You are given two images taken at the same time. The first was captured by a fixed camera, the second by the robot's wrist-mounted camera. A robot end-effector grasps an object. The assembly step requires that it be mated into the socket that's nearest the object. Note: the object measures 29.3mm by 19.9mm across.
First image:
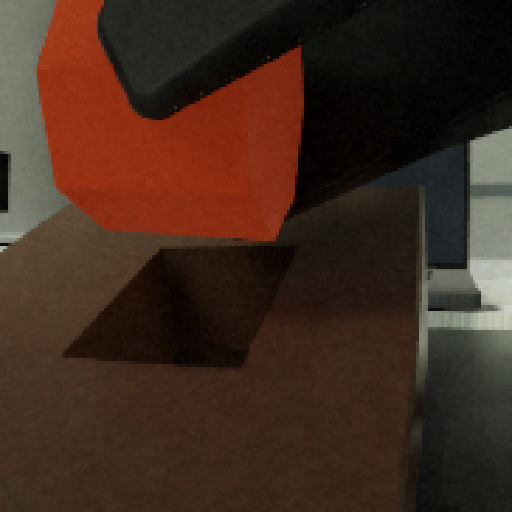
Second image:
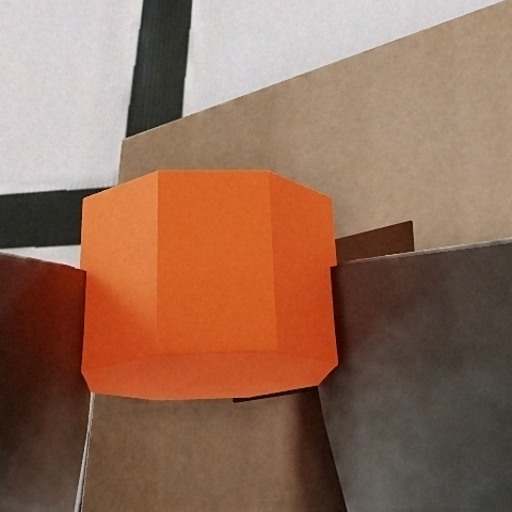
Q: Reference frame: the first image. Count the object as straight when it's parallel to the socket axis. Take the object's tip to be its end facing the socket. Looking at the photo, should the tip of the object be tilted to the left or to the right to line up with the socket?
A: To the right.
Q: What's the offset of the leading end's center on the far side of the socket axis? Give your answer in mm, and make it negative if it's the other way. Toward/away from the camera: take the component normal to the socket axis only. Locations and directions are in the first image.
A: -0.3
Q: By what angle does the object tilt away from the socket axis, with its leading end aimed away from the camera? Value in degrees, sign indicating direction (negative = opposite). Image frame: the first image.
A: 5
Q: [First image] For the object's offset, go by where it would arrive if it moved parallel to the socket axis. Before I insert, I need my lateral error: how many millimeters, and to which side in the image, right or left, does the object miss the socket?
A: 3.0 mm, right
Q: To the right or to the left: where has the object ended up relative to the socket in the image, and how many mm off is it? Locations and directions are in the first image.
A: To the right, 3.0 mm
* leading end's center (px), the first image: [202, 213]
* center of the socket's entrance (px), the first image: [192, 295]
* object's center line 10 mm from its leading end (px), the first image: [194, 131]
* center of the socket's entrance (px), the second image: [321, 313]
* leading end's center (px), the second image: [283, 312]
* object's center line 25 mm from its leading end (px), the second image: [145, 277]
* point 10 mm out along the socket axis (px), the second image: [280, 293]
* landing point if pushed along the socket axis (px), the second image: [326, 332]
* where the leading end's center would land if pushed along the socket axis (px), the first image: [216, 292]
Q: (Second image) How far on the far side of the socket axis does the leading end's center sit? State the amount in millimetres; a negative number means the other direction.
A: -2.2
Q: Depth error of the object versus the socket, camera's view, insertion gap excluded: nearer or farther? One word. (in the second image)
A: nearer
